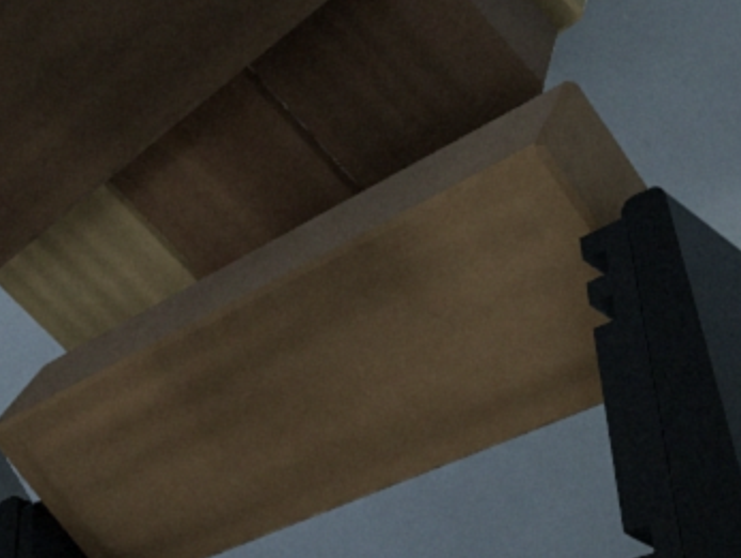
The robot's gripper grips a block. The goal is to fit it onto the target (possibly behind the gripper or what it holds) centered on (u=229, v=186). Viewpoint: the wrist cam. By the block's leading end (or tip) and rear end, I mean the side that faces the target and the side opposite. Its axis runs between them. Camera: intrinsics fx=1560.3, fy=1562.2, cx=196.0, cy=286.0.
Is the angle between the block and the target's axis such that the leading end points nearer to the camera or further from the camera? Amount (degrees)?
1° further
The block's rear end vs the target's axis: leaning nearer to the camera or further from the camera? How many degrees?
1° nearer
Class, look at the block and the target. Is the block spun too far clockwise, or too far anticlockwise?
clockwise
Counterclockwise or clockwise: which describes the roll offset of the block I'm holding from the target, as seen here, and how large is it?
Clockwise, 5°.
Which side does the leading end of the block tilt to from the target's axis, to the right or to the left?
Right
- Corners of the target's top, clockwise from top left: [86, 165], [228, 48], [379, 208], [230, 308]
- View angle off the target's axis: 35°
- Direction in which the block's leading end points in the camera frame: [0.39, -0.50, 0.77]
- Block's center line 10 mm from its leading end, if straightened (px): [315, 394]
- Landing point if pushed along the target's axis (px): [375, 238]
